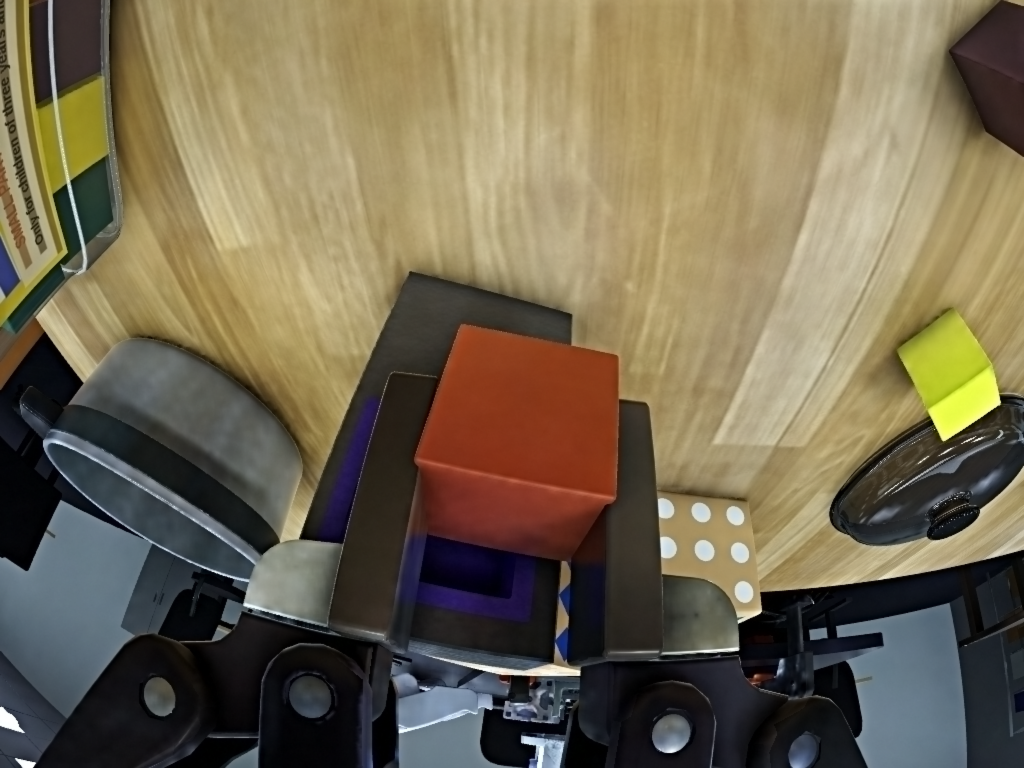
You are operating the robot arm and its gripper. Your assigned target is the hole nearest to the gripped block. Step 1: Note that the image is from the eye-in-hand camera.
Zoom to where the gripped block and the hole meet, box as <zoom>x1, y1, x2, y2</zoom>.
<zoom>260, 250, 730, 720</zoom>
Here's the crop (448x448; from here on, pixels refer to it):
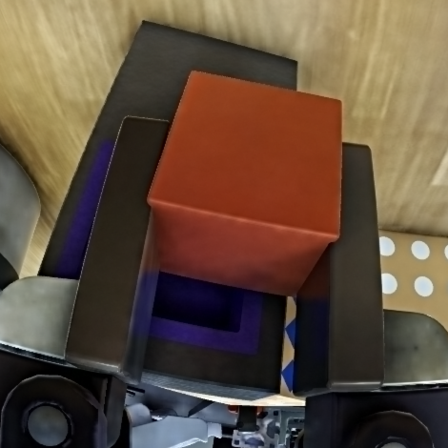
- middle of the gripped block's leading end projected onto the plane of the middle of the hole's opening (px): (234, 230)
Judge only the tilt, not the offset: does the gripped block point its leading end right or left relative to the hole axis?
right
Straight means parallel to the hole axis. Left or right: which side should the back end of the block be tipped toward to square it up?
Right
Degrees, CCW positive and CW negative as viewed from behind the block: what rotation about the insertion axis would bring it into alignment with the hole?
3°
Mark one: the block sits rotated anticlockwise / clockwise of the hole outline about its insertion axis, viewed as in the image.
clockwise
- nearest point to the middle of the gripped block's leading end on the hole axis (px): (172, 235)
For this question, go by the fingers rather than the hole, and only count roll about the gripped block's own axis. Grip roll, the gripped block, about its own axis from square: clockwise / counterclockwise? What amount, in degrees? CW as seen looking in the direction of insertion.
5 degrees clockwise
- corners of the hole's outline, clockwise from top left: (114, 157), (255, 192), (239, 333), (69, 294)
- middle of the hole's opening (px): (170, 240)
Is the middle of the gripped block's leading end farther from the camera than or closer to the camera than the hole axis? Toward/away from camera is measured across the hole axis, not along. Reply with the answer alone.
farther
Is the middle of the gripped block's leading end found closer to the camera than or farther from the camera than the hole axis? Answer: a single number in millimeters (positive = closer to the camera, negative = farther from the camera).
-7.5
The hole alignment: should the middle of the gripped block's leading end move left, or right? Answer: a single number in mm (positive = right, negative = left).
-10.4
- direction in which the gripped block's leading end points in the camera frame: [-0.11, 0.64, 0.76]
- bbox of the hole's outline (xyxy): [69, 157, 255, 333]
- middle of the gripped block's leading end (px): (237, 224)
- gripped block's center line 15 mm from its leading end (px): (248, 181)
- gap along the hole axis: 2.4 mm
